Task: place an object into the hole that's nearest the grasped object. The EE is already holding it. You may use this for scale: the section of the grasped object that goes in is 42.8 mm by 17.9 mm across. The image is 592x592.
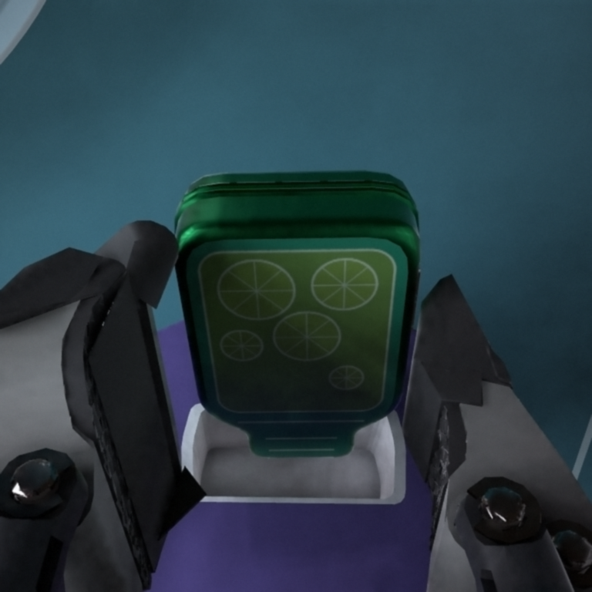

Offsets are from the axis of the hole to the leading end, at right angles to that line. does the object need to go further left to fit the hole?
yes
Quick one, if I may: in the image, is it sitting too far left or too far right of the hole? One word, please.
right
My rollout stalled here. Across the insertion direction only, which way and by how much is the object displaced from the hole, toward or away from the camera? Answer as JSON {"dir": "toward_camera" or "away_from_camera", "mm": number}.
{"dir": "away_from_camera", "mm": 4.2}
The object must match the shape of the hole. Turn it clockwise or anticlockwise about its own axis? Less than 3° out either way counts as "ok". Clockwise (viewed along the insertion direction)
ok
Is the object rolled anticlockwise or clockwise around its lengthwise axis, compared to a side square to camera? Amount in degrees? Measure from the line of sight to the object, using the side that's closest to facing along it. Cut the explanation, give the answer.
Clockwise, 1°
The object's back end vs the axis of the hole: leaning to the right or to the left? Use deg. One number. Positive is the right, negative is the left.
-5
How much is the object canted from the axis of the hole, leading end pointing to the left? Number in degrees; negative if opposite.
-5
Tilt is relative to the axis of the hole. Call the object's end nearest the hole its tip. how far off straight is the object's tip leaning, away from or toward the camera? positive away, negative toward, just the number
-12°
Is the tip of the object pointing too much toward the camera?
Yes
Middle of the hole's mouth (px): [294, 451]
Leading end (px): [301, 431]
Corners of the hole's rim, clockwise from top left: [196, 407], [391, 410], [399, 499], [188, 496]
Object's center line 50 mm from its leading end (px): [297, 260]
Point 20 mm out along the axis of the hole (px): [297, 412]
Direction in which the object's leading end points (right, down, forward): [0.02, 0.74, 0.67]
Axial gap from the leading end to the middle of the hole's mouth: 2.2 mm
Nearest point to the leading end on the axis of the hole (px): [294, 447]
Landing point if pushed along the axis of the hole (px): [301, 434]
